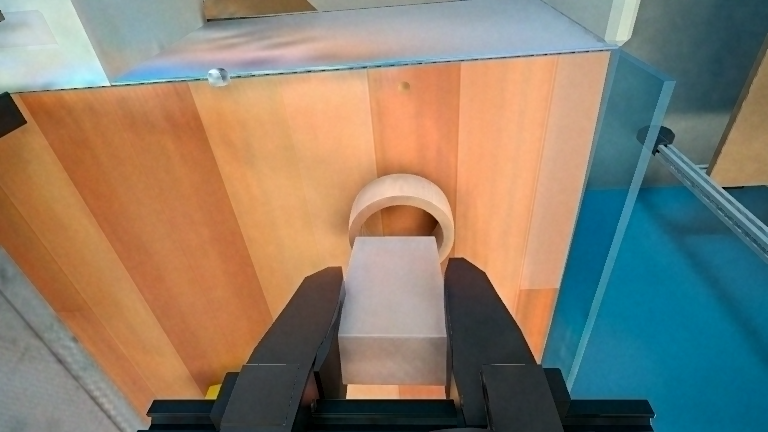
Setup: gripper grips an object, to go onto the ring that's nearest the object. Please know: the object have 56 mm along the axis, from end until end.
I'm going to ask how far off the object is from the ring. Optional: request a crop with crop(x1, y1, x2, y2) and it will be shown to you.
crop(220, 92, 560, 432)
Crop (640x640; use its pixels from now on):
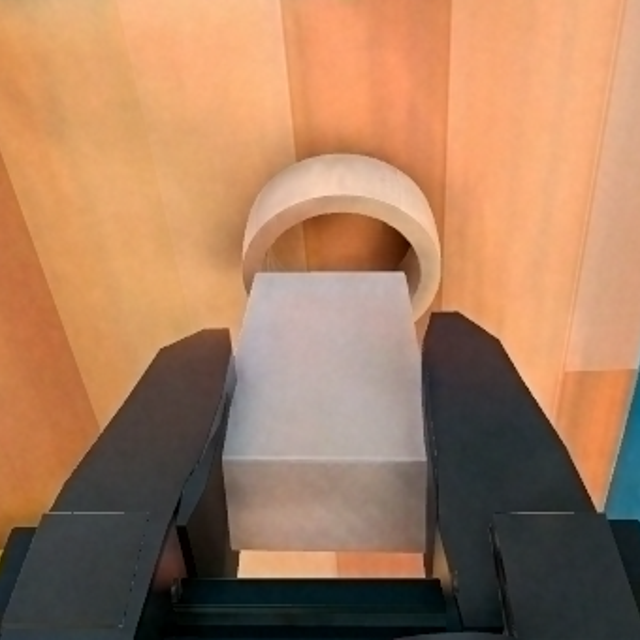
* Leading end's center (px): (330, 340)
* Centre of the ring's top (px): (341, 277)
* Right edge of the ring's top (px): (442, 276)
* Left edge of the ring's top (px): (241, 278)
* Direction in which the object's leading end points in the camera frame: [0.04, -0.36, 0.93]
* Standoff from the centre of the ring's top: 10.8 mm
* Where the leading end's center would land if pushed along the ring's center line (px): (330, 303)
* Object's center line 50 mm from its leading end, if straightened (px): (331, 588)
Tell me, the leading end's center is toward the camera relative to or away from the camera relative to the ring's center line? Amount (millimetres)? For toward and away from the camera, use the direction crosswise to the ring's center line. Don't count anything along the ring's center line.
Away, 6.9 mm
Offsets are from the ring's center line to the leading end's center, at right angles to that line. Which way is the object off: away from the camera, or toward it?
away
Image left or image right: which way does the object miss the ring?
Image left
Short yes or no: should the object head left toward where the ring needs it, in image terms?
No
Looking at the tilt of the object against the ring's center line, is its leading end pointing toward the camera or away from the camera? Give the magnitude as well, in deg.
Away, 16°
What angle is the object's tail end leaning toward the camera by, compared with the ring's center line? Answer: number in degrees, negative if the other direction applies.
16
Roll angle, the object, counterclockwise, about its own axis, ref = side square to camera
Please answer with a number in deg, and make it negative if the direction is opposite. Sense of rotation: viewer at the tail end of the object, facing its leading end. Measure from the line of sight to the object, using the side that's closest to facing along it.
2
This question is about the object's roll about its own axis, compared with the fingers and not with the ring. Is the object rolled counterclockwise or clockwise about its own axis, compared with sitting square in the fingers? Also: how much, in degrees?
Clockwise, 1°
